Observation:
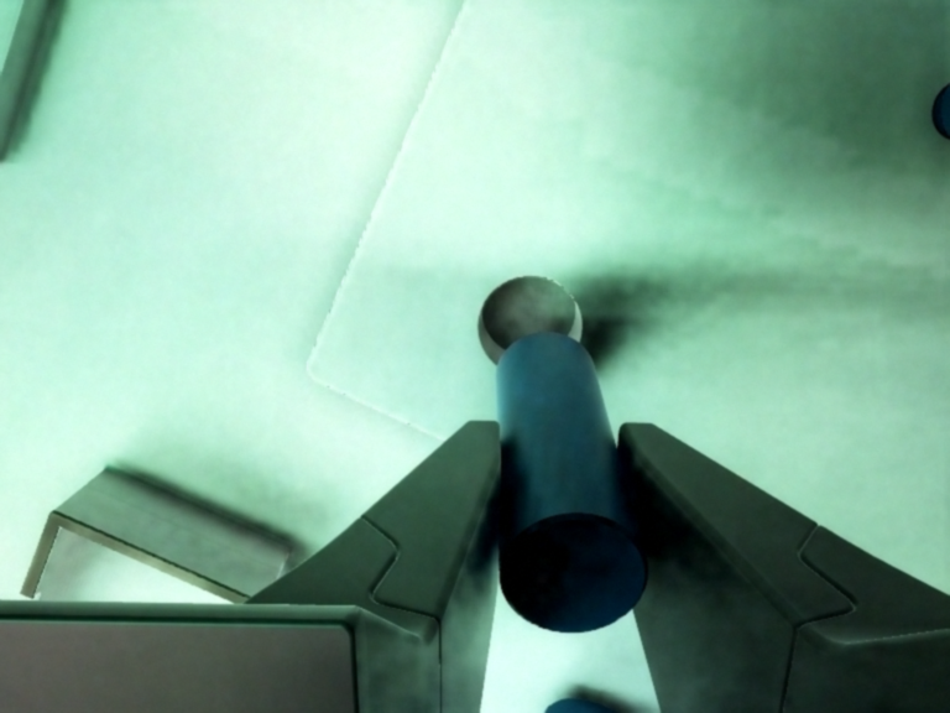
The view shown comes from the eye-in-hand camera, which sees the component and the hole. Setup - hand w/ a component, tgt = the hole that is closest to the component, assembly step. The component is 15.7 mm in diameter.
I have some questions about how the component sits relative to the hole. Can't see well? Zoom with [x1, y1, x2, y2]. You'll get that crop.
[270, 170, 760, 660]
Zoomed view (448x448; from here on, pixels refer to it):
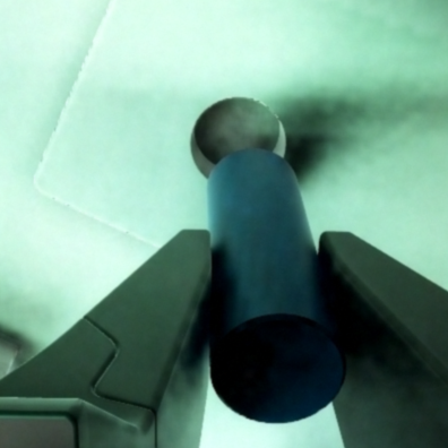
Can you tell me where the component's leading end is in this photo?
(251, 189)
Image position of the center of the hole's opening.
(238, 143)
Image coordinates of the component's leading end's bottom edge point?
(250, 229)
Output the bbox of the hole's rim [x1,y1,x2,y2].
[191, 97, 285, 189]
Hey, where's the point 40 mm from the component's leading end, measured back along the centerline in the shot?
(271, 326)
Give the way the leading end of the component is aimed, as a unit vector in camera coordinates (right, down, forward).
[0.01, -0.41, 0.91]
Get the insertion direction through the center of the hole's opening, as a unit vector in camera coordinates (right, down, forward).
[0.04, -0.25, 0.97]
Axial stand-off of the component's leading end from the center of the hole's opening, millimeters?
Hard to tell when looking along the axis: about 3 to 18 mm. A side view would settle it.
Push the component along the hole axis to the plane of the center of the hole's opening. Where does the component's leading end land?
(250, 178)
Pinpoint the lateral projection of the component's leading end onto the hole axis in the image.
(238, 153)
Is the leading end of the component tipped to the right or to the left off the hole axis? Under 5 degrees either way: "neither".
neither
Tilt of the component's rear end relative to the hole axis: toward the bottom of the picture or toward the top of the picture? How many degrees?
down, 10 degrees
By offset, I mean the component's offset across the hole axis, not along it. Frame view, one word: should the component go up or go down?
up
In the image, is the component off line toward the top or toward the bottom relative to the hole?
Toward the bottom
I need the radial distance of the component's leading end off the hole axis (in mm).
6.8 mm
